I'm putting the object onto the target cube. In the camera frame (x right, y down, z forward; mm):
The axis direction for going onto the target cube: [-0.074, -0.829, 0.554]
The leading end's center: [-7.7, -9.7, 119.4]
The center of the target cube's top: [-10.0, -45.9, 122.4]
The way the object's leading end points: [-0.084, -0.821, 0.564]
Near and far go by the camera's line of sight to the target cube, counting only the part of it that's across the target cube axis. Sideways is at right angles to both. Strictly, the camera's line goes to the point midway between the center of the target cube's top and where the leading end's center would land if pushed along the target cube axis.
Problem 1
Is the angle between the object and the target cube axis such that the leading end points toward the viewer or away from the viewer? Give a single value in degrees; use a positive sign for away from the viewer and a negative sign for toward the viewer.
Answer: +1
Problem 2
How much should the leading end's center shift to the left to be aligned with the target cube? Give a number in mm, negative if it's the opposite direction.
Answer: 0
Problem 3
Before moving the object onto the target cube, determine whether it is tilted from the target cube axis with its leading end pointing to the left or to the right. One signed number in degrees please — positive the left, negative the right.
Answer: +1
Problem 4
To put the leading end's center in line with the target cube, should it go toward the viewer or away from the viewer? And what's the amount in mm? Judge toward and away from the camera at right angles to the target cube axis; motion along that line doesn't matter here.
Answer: Toward, 18 mm
